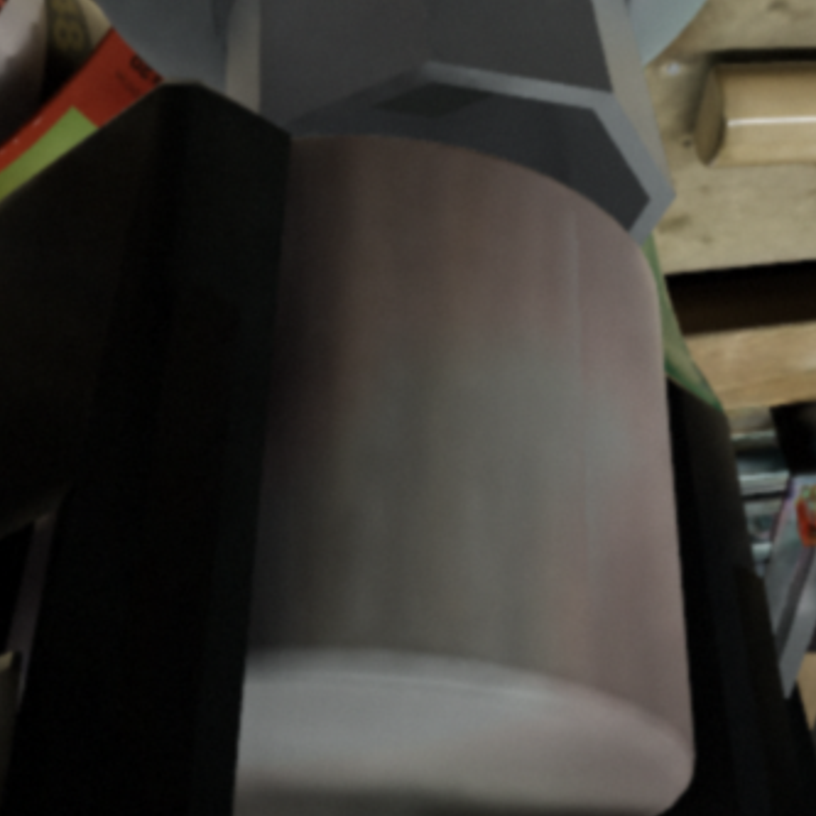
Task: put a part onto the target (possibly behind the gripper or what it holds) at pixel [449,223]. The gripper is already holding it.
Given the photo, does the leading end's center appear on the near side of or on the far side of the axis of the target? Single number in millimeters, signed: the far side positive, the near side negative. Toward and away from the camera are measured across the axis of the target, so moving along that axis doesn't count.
1.5
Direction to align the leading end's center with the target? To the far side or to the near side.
near side
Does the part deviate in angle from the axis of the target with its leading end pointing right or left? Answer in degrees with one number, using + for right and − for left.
7
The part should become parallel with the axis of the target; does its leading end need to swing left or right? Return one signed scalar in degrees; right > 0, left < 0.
-7
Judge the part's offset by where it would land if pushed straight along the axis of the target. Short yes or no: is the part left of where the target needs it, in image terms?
Yes
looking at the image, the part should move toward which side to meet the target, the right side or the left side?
the right side
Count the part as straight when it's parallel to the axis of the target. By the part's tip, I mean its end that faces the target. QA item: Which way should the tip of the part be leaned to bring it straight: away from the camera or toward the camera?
The tip should be leaned 2° away from the camera.
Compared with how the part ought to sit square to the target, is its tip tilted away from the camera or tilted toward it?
Toward it
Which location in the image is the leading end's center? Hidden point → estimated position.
(375, 307)
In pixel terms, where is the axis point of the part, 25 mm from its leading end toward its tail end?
(340, 772)
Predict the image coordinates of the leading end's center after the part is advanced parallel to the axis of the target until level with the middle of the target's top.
(371, 246)
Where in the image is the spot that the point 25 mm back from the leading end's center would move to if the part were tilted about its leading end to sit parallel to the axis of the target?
(406, 762)
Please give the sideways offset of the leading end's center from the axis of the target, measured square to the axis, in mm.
5.0 mm
